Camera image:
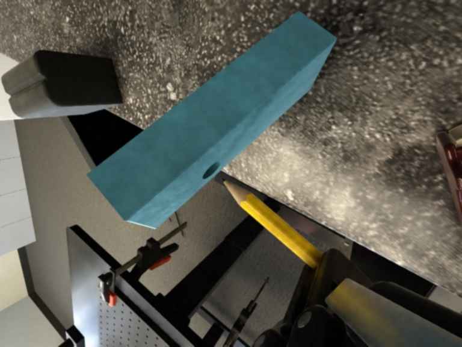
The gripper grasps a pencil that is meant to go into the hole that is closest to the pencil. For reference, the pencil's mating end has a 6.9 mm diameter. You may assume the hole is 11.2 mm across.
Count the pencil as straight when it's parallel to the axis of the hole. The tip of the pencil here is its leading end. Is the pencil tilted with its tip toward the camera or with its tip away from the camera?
It's tilted 7° with its tip toward the camera.

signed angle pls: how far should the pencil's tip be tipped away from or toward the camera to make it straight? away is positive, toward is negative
+7°

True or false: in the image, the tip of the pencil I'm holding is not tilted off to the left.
False

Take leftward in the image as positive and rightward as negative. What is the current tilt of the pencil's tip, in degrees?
4°

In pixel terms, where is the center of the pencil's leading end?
(220, 177)

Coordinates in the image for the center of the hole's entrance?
(212, 169)

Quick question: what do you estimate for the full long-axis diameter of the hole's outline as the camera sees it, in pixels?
26 px

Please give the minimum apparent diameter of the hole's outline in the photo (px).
7 px

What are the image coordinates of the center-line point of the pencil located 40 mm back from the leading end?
(291, 238)

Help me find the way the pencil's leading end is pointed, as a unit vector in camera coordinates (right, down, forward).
[-0.76, -0.65, 0.08]

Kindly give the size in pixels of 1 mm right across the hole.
2.3

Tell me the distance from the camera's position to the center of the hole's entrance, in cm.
10.2 cm

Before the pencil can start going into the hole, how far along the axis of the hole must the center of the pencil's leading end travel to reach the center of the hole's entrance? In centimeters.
0.5 cm

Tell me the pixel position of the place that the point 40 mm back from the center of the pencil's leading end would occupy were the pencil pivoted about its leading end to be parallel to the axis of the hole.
(288, 245)

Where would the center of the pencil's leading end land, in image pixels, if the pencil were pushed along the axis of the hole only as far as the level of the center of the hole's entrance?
(213, 170)

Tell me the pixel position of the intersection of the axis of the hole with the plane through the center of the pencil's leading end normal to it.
(219, 177)

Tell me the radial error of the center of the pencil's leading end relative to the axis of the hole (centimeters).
0.3 cm
